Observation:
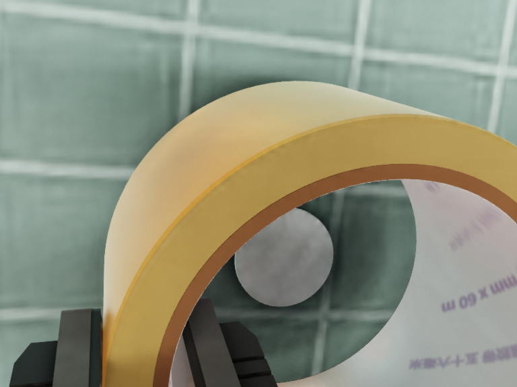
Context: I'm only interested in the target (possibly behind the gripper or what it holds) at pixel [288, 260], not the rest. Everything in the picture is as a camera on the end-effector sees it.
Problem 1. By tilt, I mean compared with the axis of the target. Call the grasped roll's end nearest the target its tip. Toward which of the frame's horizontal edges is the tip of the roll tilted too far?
Toward the top edge
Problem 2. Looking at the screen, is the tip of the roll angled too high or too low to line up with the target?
Too high
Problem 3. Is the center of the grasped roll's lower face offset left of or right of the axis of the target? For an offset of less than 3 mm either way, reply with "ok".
ok
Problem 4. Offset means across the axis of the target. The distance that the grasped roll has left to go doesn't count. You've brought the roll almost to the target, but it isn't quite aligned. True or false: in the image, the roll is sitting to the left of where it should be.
True
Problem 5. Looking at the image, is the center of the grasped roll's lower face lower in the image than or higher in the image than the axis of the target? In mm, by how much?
higher, 2.2 mm
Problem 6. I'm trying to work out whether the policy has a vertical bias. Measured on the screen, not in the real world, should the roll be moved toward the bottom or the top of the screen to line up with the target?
Bottom
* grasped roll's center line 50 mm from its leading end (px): (366, 365)
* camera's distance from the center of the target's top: 16.3 cm
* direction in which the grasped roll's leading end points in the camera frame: [-0.24, -0.28, 0.93]
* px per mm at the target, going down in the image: 3.4
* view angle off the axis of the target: 25 deg
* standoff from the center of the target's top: 7.1 mm
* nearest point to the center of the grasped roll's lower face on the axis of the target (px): (296, 268)
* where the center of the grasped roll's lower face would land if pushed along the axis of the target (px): (281, 253)
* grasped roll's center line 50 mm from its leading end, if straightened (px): (371, 343)
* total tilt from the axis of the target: 5 deg
